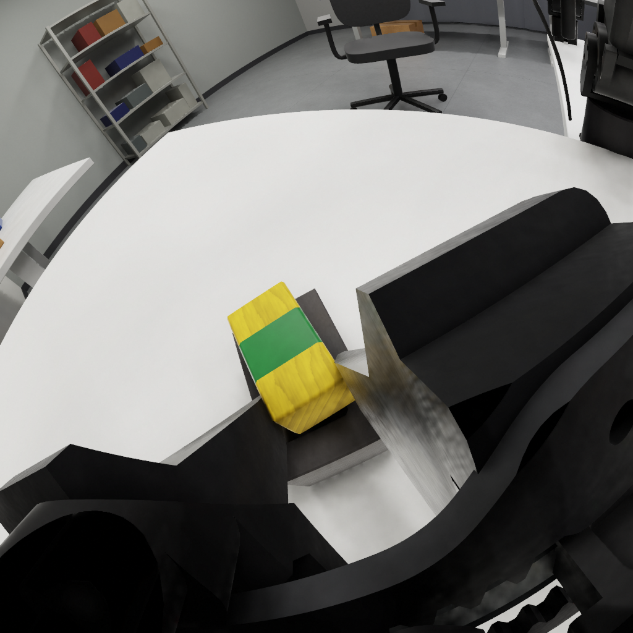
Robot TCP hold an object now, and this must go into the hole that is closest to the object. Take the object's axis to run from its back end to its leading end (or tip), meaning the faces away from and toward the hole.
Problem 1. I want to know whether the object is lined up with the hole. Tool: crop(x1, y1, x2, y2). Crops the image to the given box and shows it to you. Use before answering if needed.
crop(150, 260, 420, 530)
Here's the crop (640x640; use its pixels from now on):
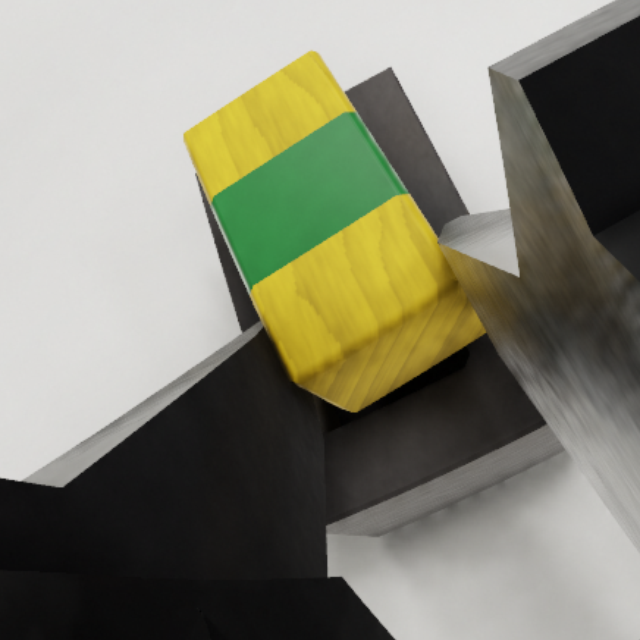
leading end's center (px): (354, 255)
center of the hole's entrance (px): (341, 271)
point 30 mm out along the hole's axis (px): (256, 189)
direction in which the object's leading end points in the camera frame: [0.29, 0.50, 0.82]
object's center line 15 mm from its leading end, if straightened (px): (318, 217)
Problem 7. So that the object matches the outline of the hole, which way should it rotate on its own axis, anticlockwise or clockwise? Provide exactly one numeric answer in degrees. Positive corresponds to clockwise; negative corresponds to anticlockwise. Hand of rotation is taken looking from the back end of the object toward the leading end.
6
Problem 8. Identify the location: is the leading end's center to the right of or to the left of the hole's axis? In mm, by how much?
2.6 mm right
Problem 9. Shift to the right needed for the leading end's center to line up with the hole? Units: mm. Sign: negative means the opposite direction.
-2.6
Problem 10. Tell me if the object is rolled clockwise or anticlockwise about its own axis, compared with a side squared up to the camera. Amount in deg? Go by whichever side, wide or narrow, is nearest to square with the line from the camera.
12 degrees clockwise
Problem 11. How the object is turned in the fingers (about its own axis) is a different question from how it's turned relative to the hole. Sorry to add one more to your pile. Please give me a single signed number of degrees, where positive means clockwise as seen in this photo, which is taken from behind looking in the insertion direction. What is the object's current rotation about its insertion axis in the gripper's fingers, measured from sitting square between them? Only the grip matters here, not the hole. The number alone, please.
-6
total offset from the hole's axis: 3.2 mm
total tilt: 1 degree
